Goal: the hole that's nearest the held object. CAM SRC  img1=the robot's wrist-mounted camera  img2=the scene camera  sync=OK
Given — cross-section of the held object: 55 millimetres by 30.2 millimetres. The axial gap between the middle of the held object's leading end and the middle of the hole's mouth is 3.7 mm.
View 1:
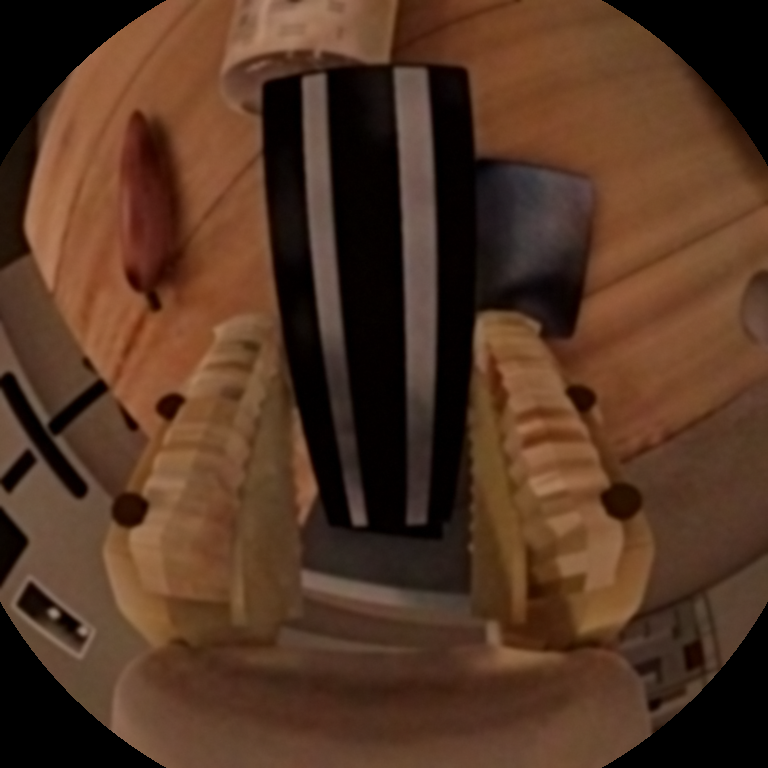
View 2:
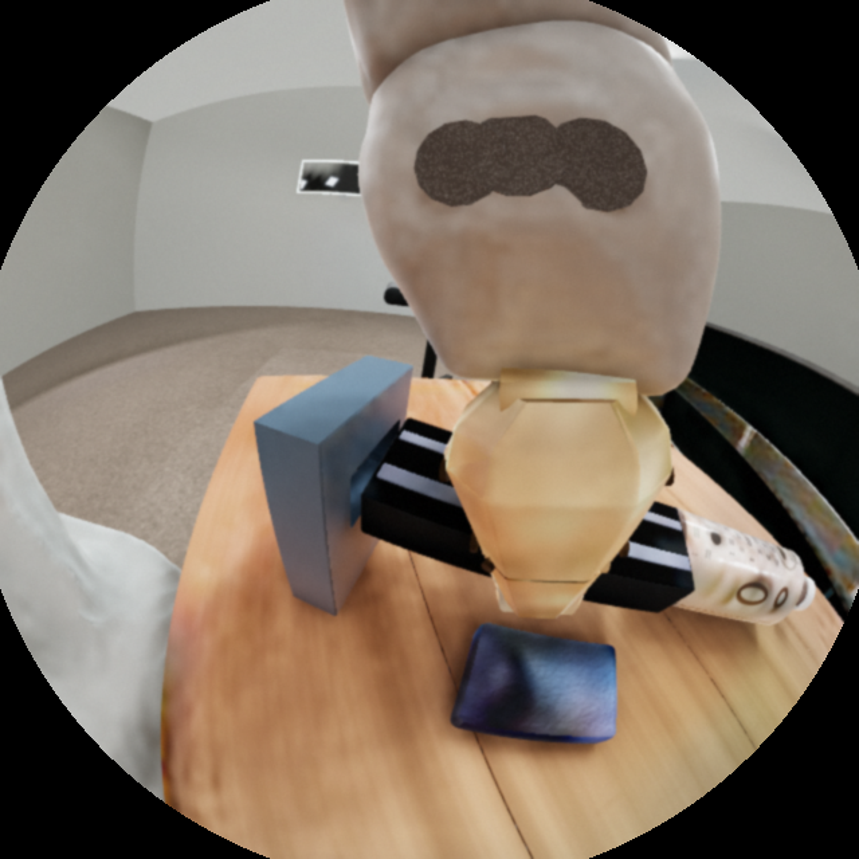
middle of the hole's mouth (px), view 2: (377, 469)
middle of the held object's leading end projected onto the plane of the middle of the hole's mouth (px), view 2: (377, 469)
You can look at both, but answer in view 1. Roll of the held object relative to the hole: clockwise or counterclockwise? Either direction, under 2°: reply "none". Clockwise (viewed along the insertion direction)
counterclockwise
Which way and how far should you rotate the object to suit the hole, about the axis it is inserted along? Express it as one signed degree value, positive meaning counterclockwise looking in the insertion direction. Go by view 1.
-11°
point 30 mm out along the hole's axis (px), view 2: (437, 487)
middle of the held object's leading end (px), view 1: (389, 503)
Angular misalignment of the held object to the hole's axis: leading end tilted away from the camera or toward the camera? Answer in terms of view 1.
toward
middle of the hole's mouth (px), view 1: (389, 507)
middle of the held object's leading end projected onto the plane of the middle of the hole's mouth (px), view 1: (389, 507)
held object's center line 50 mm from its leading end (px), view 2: (484, 506)
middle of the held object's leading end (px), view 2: (384, 471)
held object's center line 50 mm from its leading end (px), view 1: (384, 417)
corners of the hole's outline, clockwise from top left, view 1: (343, 476), (448, 488), (444, 540), (325, 524)
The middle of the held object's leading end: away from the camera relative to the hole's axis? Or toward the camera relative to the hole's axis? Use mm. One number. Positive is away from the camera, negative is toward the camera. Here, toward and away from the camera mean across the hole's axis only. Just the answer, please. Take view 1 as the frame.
0.0
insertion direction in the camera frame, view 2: [-0.95, -0.26, 0.16]
